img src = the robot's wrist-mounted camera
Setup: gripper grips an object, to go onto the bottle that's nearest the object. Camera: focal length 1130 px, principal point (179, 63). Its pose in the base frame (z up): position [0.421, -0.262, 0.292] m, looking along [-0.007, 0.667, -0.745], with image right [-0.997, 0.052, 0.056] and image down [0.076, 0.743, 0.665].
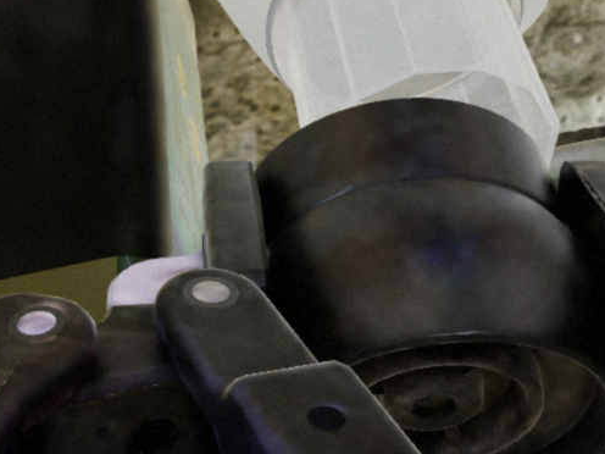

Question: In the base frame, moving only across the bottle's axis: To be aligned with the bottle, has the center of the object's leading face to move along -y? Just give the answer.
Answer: no
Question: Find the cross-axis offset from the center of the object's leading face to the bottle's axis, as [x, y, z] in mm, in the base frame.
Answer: [-9.6, 3.8, 0.0]
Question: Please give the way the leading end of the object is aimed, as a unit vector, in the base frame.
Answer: [-0.04, -0.02, -1.00]
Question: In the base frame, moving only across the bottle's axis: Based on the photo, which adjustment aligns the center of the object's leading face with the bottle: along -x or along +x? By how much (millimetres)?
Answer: 9.6 mm -x
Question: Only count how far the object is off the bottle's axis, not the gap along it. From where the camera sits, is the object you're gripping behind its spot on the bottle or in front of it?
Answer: In front
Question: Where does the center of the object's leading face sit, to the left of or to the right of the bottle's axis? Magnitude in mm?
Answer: 8.2 mm left
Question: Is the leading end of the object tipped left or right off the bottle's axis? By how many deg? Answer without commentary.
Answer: 2.5° right
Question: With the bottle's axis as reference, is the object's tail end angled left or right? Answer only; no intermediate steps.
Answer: left
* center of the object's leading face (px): (393, 204)
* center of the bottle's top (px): (433, 156)
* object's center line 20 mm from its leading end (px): (415, 313)
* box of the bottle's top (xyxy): [311, 63, 558, 235]
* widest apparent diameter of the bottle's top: 250 px
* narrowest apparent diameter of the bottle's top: 163 px
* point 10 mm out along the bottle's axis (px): (448, 201)
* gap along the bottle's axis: 12.9 mm
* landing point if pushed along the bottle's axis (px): (377, 144)
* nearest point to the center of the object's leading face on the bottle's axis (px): (452, 216)
